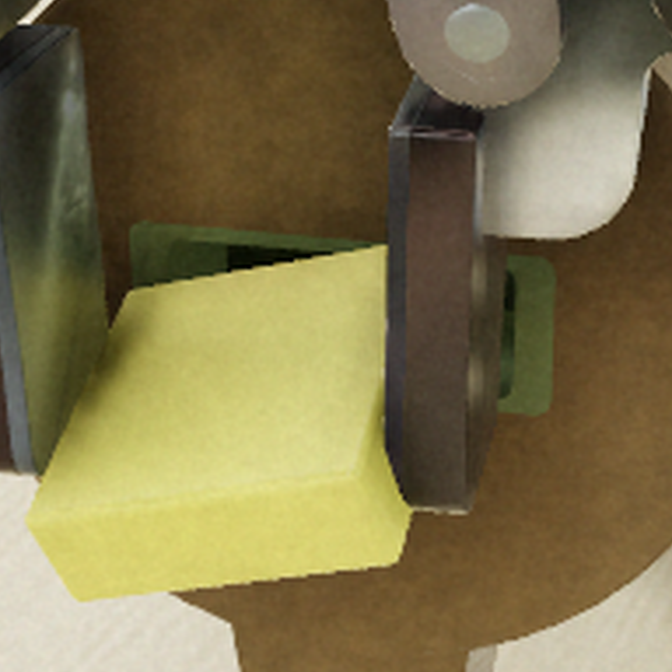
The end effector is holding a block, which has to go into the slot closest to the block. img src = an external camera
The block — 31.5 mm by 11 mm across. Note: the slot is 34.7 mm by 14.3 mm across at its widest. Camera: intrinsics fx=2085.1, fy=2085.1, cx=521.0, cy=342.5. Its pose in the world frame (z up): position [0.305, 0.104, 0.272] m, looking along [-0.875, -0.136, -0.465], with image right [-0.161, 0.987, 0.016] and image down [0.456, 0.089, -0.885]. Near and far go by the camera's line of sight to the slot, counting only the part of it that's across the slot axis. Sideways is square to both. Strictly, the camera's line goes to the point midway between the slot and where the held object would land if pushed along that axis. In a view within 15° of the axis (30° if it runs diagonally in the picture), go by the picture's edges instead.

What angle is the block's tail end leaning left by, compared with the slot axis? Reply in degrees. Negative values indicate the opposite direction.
-7

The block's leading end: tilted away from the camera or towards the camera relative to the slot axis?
towards

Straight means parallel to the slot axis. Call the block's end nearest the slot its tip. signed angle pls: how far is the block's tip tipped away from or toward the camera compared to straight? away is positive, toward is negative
-11°

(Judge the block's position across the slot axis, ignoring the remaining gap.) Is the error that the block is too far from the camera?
No

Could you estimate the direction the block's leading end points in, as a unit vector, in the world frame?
[-0.97, -0.02, 0.23]

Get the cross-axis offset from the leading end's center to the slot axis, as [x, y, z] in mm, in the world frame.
[0.0, 3.3, -3.7]

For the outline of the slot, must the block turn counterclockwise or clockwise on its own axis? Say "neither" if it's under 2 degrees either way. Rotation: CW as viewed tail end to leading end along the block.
clockwise

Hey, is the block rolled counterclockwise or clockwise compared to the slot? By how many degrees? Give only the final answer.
counterclockwise, 17 degrees

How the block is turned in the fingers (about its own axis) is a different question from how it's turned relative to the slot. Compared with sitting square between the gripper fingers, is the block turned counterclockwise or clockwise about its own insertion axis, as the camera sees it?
Counterclockwise

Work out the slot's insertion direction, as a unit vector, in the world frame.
[-1.00, 0.00, 0.00]

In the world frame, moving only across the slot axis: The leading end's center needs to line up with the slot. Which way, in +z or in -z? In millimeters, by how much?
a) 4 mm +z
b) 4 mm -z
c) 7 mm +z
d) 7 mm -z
b
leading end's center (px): [293, 304]
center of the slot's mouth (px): [340, 319]
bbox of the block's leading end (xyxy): [124, 233, 465, 370]
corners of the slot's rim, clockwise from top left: [165, 237], [516, 269], [513, 399], [174, 366]
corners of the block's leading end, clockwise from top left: [124, 286], [426, 233], [465, 323], [171, 370]
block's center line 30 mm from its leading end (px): [213, 528]
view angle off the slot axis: 30 degrees
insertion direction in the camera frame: [0.16, -0.46, 0.87]
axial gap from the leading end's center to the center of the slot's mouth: 5 mm
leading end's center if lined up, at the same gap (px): [328, 342]
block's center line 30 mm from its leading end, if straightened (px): [200, 463]
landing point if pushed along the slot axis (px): [306, 282]
